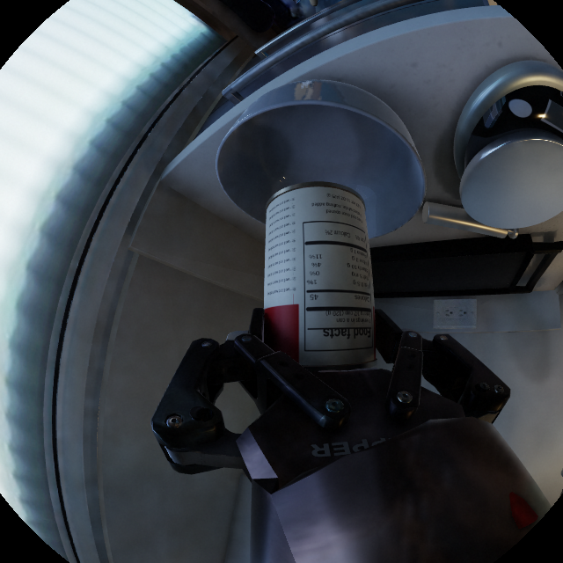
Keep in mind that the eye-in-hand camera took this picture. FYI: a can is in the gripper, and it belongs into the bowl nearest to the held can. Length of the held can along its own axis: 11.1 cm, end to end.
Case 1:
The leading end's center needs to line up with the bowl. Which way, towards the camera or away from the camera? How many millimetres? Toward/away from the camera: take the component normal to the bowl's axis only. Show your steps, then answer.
Leading end at [315, 210], bowl at [318, 192]
Gap along the axis ≈ 24.6 mm
Pushed straight in, it lands at [318, 186]
Its miss has a component of 5.5 px towards the camera
Scale that way ≈ 0.75 px/mm
Offset = 5.5 / 0.75 = 7.3 mm
Answer: away, 7.3 mm
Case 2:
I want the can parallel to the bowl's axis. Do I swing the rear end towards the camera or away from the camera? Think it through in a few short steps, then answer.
Leading end at [315, 210]
50 mm back along its center line: [318, 274]
If it were straight, that would be at [306, 271]
The difference has a component of 1.7 px away from the camera
At about 0.49 px/mm, that's 1.7 / 0.49 = 3.5 mm
Its rear end leans asin(3.5 / 50) = 4° that way, so its leading end points towards the camera
Answer: towards
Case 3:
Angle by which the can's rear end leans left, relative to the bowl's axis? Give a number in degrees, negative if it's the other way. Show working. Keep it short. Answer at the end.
Leading end at [315, 210]
50 mm back along its center line: [318, 274]
If it were straight, that would be at [306, 271]
The difference has a component of 12.6 px right
At about 1.46 px/mm, that's 12.6 / 1.46 = 8.6 mm
Its rear end leans asin(8.6 / 50) = 10° that way, so its leading end points left
Answer: -10
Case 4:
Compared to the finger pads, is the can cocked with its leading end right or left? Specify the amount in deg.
0°
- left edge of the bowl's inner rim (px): [221, 182]
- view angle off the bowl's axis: 51°
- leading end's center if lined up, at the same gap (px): [315, 216]
